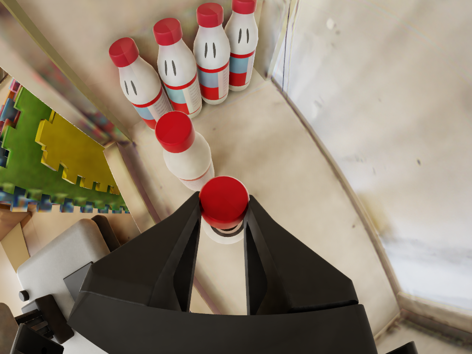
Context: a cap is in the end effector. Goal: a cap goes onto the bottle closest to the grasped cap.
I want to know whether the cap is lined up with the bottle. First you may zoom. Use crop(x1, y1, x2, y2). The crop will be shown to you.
crop(170, 160, 270, 260)
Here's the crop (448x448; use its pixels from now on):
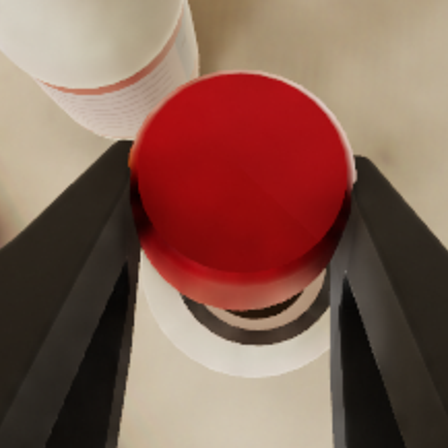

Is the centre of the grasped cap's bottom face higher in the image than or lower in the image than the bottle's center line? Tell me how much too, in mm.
higher, 6.4 mm

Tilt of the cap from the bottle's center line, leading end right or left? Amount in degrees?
left, 1.5°

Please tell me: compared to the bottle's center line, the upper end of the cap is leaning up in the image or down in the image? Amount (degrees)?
up, 12.0°

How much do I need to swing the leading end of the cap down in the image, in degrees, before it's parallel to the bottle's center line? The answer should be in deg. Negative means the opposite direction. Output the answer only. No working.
-12.0
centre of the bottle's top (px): [257, 261]
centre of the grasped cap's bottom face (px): [239, 207]
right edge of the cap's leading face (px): [344, 208]
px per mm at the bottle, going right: 8.0
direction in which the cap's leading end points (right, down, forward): [-0.08, 0.40, 0.91]

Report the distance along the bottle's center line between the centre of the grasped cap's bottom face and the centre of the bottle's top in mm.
Can't tell exactly from nearly end-on: roughly 0 to 11 mm. A side view would help.
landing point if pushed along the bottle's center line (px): [239, 210]
